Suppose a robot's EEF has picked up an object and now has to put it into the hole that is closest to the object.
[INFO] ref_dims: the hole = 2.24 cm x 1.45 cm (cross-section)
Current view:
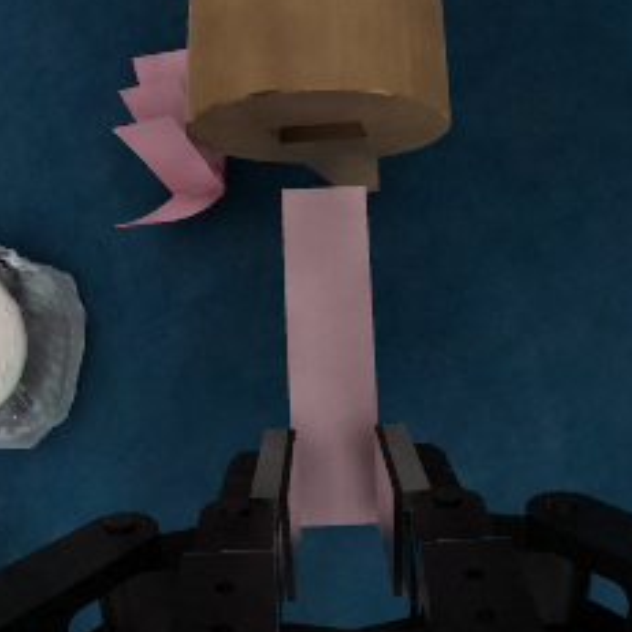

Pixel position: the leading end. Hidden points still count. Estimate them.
(324, 194)
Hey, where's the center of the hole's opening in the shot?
(318, 132)
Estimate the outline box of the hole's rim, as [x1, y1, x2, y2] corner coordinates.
[265, 121, 368, 143]
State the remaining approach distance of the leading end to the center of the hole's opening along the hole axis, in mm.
15.4 mm
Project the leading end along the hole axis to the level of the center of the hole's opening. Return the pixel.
(322, 130)
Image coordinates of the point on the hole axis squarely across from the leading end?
(319, 195)
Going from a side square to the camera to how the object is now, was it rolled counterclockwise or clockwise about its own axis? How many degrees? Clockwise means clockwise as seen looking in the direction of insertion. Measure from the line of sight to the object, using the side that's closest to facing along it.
Counterclockwise, 0.3°
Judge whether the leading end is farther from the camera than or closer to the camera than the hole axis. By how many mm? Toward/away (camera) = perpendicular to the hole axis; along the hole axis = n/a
Unclear from this view: somewhere between 9.0 mm closer and 2.0 mm farther. I'd look again from closer, or from another side.
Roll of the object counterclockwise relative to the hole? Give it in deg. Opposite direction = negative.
-9.7
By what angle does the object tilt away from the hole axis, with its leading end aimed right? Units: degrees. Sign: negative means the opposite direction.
-0.9
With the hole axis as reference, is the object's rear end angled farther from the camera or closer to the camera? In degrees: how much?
Closer, 4.1°
